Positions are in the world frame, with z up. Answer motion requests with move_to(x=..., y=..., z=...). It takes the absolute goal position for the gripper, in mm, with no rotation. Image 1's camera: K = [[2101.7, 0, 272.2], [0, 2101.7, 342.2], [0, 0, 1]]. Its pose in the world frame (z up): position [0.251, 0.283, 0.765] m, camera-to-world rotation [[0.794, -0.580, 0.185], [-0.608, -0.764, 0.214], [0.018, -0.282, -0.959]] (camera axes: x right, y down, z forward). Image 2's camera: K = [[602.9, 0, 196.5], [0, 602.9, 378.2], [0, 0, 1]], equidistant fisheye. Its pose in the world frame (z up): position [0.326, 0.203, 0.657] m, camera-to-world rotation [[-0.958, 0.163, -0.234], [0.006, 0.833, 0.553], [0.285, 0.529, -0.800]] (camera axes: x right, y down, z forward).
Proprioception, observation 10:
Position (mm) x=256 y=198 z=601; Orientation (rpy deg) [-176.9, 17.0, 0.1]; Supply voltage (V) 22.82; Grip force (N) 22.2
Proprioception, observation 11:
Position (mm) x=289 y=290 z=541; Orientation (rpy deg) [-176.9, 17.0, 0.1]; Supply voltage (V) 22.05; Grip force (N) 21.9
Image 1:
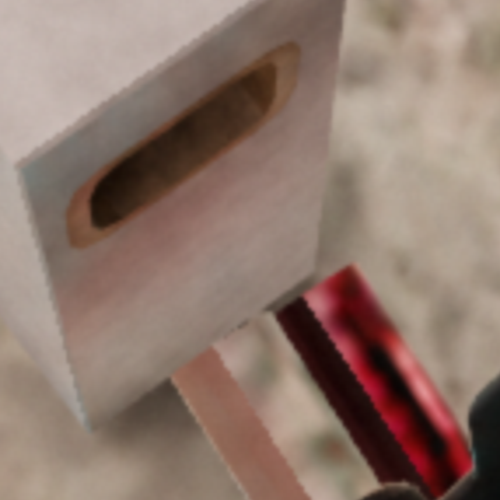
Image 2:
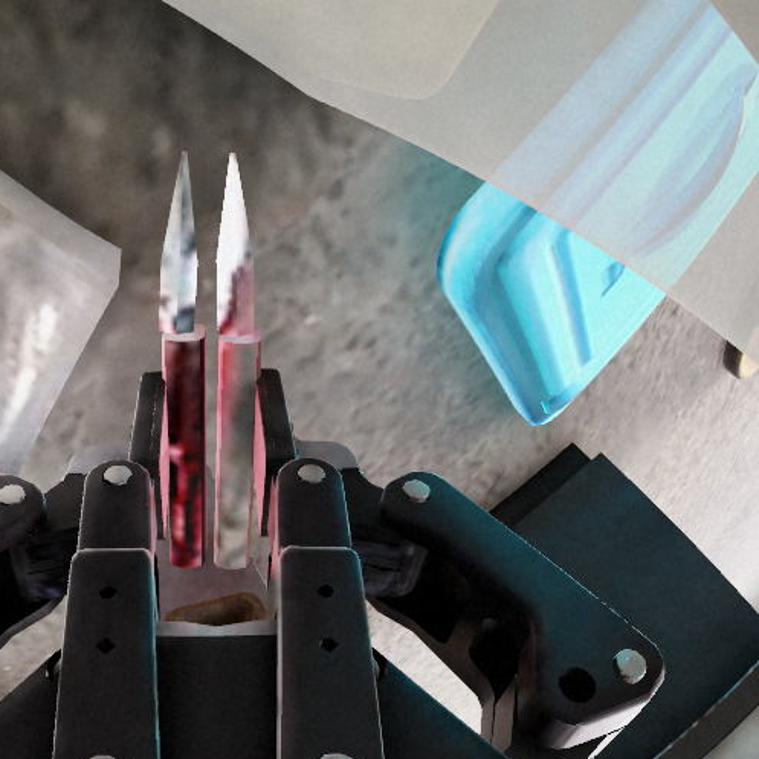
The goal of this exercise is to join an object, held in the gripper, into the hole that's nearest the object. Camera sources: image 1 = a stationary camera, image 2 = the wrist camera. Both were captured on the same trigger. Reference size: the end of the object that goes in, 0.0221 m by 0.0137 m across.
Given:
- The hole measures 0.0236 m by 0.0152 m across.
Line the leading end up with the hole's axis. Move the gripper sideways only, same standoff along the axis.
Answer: move_to(x=291, y=290, z=555)
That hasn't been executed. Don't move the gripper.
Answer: move_to(x=289, y=290, z=541)
